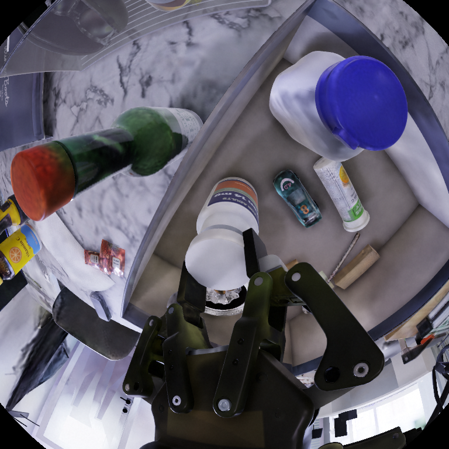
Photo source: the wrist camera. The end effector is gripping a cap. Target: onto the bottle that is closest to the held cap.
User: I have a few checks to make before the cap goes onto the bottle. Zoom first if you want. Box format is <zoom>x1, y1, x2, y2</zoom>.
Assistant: <zoom>160, 170, 280, 290</zoom>
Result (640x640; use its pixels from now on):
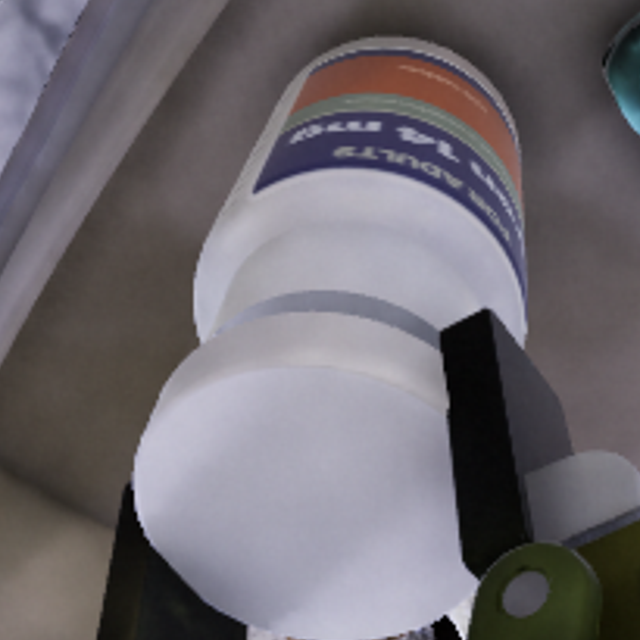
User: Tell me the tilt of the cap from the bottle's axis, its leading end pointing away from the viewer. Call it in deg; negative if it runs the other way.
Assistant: 1
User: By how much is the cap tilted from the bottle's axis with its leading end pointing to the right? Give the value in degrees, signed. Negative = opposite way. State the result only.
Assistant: 0
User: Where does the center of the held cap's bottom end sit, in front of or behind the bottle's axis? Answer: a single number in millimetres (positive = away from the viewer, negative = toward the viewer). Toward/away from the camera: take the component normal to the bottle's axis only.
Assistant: 1.7
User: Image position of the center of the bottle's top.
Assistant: (335,422)
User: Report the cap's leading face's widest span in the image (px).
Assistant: 357 px
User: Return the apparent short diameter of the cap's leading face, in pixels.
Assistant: 276 px
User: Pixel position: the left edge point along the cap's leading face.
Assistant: (151,427)
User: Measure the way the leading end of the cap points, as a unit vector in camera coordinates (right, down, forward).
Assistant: [0.11, -0.49, 0.86]
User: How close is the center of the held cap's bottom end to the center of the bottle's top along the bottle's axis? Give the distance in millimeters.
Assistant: 7.3 mm
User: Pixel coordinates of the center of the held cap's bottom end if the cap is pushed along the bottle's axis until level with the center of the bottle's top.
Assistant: (333,431)
